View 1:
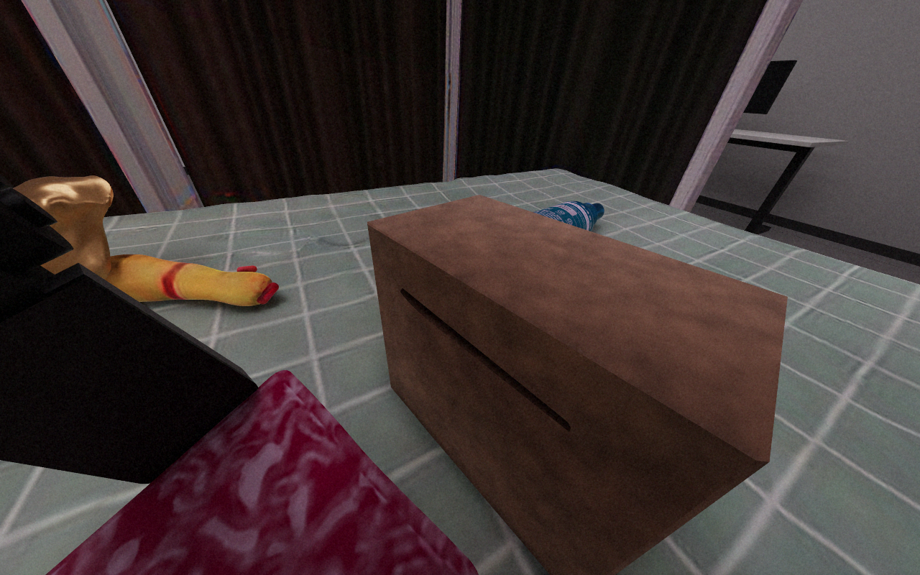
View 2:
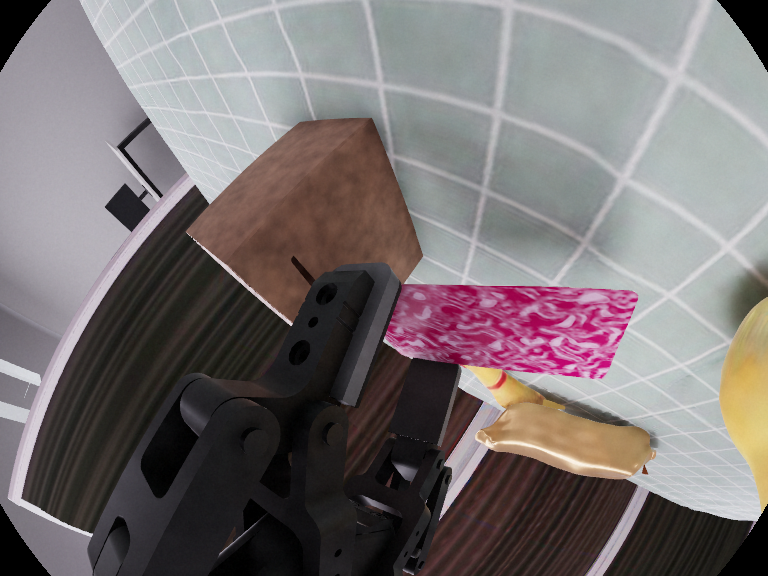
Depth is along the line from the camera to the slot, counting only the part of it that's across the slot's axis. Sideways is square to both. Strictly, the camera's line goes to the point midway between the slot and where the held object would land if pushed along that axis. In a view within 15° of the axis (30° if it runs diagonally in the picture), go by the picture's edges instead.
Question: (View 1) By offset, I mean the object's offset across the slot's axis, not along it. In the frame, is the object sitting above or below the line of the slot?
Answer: Below
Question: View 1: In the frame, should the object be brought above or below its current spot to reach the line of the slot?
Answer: Above
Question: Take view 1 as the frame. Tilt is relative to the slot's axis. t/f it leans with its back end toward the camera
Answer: false
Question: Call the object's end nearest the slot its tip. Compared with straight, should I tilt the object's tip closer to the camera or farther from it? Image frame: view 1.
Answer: Farther from the camera.
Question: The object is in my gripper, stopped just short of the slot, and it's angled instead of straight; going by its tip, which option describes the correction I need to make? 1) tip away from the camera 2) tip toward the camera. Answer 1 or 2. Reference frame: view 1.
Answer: 1
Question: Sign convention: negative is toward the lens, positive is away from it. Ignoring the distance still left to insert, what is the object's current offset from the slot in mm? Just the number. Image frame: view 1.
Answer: -5
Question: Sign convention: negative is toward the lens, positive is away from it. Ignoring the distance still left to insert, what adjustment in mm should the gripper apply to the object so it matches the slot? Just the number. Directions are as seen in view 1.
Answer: 5
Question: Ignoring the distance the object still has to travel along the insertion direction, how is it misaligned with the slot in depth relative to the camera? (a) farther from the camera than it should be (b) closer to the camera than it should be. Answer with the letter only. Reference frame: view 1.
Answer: b
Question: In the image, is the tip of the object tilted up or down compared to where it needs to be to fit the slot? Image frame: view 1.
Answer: up
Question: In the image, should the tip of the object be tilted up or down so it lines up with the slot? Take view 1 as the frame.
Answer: down
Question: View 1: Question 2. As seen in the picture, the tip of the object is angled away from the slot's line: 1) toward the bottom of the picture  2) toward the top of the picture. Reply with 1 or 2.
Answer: 2
